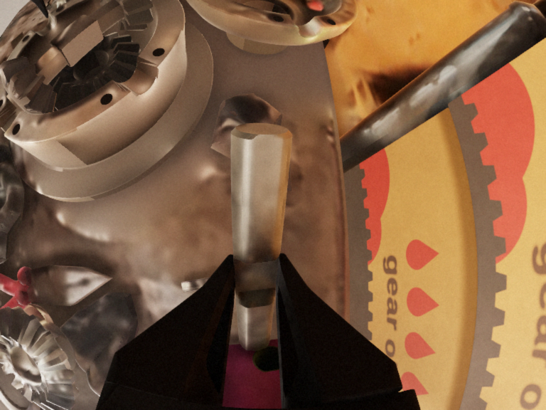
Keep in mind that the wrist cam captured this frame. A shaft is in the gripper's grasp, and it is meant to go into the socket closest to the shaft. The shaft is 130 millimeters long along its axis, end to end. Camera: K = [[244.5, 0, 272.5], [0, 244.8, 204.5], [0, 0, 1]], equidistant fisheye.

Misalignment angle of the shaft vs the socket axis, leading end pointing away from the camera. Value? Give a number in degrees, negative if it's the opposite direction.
12.0
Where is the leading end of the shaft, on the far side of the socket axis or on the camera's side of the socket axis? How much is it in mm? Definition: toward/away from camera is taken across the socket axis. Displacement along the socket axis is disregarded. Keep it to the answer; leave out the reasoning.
far side, 13 mm
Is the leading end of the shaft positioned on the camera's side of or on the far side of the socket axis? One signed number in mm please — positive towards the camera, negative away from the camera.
-13
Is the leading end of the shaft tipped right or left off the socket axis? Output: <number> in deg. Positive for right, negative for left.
-0.5
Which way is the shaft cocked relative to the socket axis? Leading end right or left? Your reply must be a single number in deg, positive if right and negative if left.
-0.5
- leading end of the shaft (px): [254, 339]
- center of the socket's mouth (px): [270, 358]
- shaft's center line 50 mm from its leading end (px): [255, 293]
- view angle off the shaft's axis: 27.9 deg
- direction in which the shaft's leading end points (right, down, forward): [-0.07, 0.86, 0.51]
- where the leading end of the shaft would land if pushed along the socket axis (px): [254, 343]
